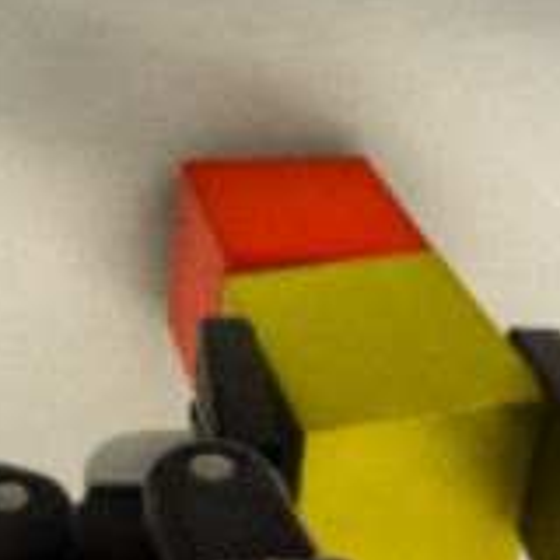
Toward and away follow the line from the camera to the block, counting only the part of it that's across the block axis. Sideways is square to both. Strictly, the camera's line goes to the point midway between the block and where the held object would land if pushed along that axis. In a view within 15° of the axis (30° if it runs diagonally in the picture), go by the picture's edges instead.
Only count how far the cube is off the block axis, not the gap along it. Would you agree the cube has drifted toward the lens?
Yes
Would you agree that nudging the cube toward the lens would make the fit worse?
Yes
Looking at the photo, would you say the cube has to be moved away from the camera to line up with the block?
Yes
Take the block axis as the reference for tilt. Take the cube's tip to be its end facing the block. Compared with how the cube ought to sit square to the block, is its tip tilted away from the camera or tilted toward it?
Toward it
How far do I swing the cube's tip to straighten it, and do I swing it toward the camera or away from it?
4°, away from the camera
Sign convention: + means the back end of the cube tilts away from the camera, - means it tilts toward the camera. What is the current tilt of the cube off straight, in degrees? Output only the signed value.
+4
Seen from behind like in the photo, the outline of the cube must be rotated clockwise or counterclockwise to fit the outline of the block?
clockwise
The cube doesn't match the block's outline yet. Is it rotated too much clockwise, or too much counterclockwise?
It's rotated too much counterclockwise.
